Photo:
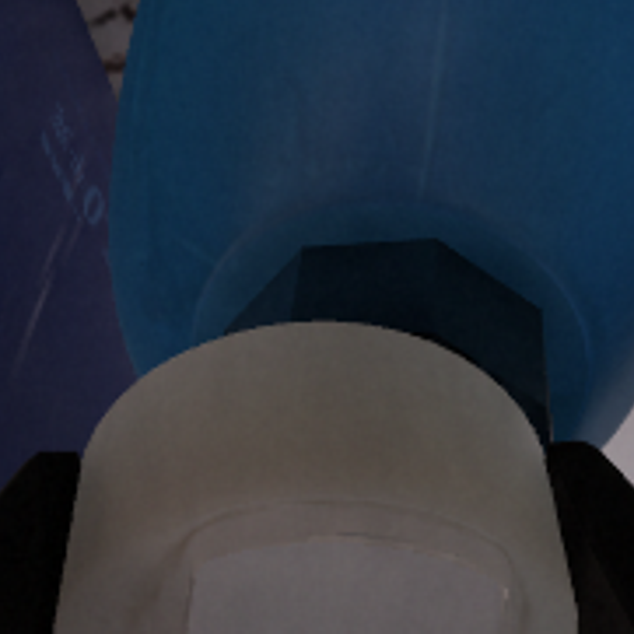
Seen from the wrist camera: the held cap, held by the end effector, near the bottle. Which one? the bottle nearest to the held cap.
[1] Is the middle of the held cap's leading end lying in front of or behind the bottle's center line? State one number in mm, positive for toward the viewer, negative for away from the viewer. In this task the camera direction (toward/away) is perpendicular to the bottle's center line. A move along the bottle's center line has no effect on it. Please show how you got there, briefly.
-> Leading end at [313, 504], bottle at [382, 471]
Gap along the axis ≈ 8.4 mm
Pushed straight on, it lands at [323, 416]
Its miss has a component of 48.6 px toward the viewer
Scale that way ≈ 10.6 px/mm
Offset = 48.6 / 10.6 = 4.6 mm
So: 4.6
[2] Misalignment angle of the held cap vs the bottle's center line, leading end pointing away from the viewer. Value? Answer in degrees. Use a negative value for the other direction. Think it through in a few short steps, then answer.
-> Leading end at [313, 504]
10 mm back along its center line: [315, 631]
If it were straight, that would be at [297, 627]
The difference has a component of 2.5 px away from the viewer
At about 11.69 px/mm, that's 2.5 / 11.69 = 0.2 mm
Its tail end leans asin(0.2 / 10) = 1° that way, so its leading end points toward the viewer
So: -1
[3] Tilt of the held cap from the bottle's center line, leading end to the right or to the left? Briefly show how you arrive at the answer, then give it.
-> Leading end at [313, 504]
10 mm back along its center line: [315, 631]
If it were straight, that would be at [297, 627]
The difference has a component of 18.2 px to the right
At about 16.38 px/mm, that's 18.2 / 16.38 = 1.1 mm
Its tail end leans asin(1.1 / 10) = 6° that way, so its leading end points to the left
So: Left
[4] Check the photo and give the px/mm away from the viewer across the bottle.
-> 10.4
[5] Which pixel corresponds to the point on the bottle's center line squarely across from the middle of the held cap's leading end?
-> [376, 562]
